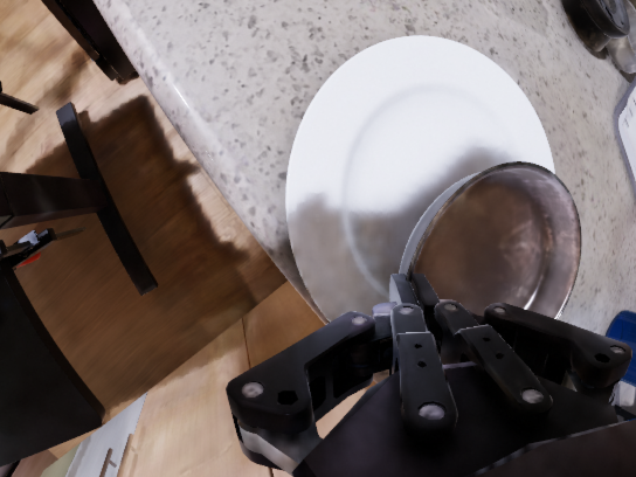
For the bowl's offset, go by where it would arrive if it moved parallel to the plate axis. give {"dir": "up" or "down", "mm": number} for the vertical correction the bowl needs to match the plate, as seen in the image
{"dir": "up", "mm": 39}

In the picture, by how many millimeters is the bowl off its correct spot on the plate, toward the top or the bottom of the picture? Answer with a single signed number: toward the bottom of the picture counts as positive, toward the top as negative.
+39 mm

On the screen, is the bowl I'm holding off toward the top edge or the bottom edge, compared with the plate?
bottom

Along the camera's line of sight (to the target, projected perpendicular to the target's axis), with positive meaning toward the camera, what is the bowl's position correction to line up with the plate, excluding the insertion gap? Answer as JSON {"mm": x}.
{"mm": 11}

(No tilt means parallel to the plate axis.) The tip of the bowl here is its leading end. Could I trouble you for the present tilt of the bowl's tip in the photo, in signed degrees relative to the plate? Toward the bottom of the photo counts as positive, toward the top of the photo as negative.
-9°

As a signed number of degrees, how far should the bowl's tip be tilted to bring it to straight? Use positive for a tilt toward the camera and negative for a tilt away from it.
+3°
